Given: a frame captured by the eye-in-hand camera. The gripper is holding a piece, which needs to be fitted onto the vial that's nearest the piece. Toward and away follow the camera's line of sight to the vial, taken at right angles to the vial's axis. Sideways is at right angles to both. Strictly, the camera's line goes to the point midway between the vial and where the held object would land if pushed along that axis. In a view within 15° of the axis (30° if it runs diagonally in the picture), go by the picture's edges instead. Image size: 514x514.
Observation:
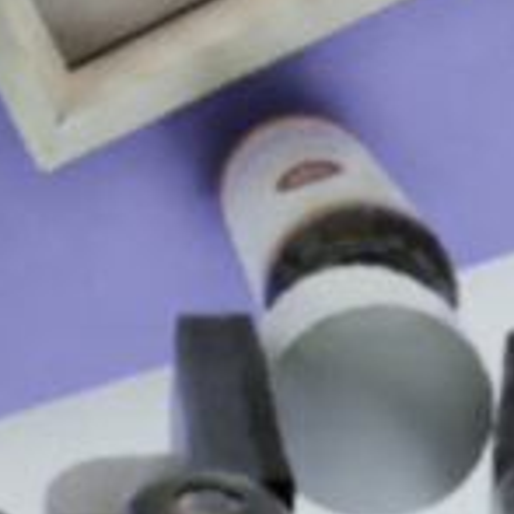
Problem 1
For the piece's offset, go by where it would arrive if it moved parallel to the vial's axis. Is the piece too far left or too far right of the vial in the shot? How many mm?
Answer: Left, 4 mm
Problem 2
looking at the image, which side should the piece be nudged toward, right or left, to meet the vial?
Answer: right
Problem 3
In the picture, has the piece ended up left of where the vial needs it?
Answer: Yes
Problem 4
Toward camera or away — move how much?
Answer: 11 mm away from the camera.
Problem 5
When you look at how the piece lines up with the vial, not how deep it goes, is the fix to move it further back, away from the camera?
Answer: Yes
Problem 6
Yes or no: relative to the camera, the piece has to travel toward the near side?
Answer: No
